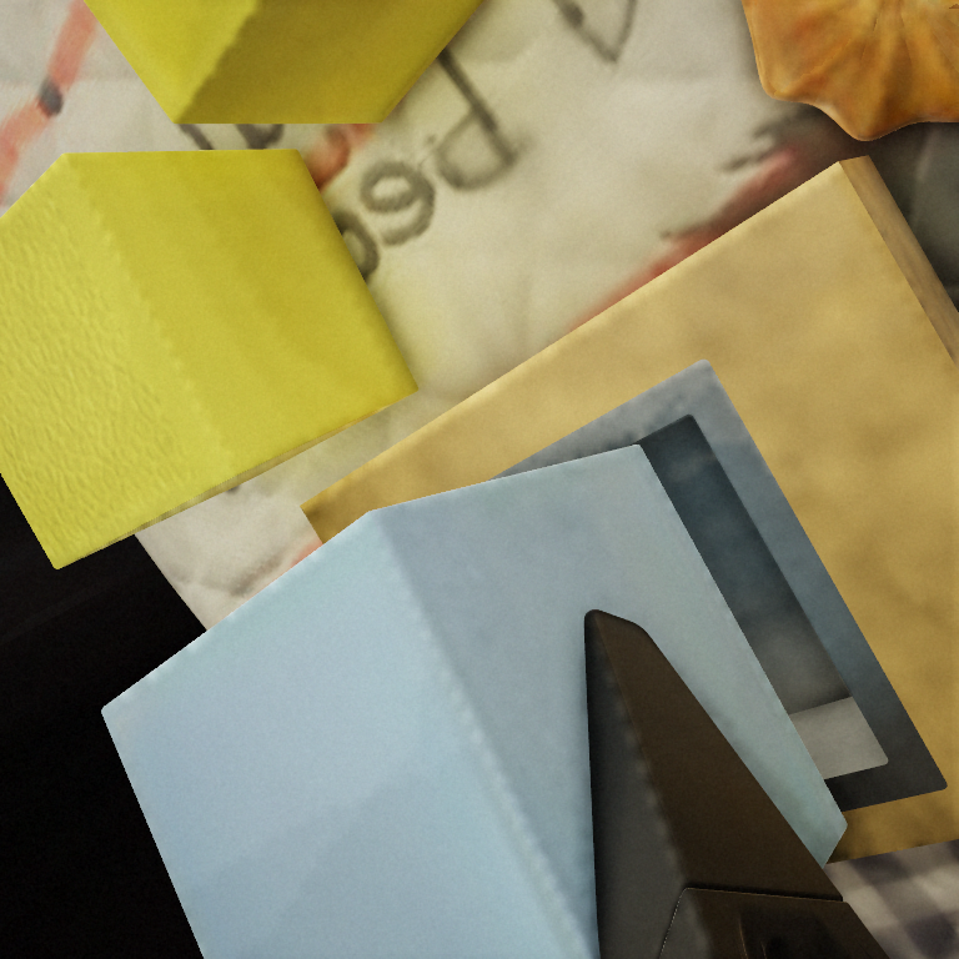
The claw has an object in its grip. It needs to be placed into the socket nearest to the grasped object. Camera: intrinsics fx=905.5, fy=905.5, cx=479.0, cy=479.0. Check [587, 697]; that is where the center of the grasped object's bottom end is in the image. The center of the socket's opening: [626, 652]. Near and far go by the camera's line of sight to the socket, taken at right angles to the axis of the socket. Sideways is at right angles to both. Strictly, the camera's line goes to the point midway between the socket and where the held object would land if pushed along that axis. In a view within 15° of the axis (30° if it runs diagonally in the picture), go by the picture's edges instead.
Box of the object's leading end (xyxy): [389, 442, 857, 915]
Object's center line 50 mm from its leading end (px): [382, 833]
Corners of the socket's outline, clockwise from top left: [405, 563], [690, 413], [896, 761], [575, 840]
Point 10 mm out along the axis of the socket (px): [606, 682]
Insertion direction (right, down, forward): [0.45, -0.32, 0.83]
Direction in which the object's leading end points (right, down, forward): [0.58, -0.13, 0.80]
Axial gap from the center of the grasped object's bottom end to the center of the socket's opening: 9.6 mm
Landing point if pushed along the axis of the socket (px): [606, 668]
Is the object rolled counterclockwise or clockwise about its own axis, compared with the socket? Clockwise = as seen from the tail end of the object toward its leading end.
Counterclockwise
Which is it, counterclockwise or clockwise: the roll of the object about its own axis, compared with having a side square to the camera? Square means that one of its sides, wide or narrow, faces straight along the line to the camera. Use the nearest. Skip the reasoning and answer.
Clockwise
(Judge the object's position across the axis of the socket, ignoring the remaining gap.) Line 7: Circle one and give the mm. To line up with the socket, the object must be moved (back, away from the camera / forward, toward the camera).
Forward, toward the camera, 5.1 mm
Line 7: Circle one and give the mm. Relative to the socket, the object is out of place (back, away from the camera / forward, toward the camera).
Back, away from the camera, 5.1 mm
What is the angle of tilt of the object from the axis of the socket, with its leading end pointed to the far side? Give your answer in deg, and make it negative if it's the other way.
5
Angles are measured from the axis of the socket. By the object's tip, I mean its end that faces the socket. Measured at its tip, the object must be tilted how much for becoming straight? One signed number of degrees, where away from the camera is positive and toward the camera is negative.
-5°
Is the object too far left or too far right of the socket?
left
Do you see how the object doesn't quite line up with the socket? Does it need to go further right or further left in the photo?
It needs to go further right.
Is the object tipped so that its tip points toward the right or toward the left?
Its tip points toward the right.
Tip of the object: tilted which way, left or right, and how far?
12° to the right
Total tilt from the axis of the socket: 13 deg
